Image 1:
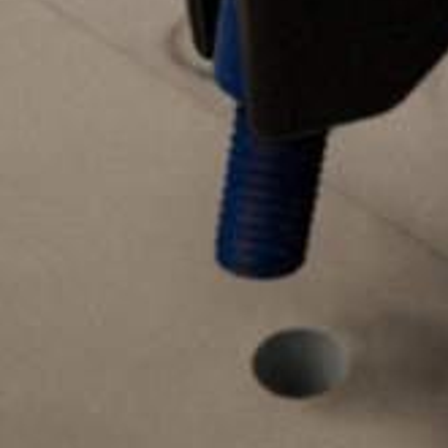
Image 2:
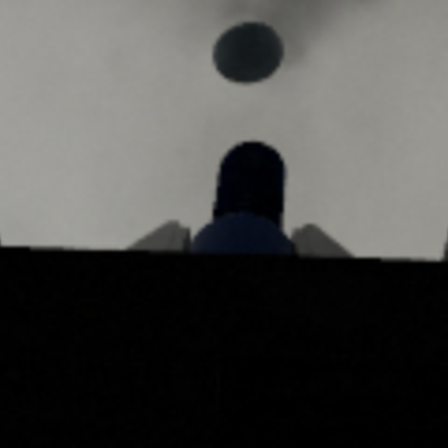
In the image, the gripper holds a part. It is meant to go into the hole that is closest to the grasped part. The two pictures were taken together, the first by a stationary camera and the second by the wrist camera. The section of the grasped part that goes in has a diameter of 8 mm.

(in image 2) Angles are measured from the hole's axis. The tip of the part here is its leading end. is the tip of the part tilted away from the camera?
yes
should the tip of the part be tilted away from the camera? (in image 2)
no
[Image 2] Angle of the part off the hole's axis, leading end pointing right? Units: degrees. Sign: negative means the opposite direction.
8
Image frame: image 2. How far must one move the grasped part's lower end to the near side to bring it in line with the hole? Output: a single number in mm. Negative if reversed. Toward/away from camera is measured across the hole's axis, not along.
4
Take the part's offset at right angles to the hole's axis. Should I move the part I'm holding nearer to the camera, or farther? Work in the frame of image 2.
I should move it nearer.
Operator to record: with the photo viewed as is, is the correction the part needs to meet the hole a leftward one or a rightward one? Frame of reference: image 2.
Rightward
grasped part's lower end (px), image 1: [259, 256]
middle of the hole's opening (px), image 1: [301, 361]
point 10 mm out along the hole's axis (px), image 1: [306, 290]
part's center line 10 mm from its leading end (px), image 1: [276, 159]
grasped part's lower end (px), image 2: [252, 170]
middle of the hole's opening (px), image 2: [248, 53]
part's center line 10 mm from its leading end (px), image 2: [247, 224]
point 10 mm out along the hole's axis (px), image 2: [255, 108]
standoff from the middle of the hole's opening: 15 mm
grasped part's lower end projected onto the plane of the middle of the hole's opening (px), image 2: [242, 82]
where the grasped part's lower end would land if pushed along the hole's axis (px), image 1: [255, 369]
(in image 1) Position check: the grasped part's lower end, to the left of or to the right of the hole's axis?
left
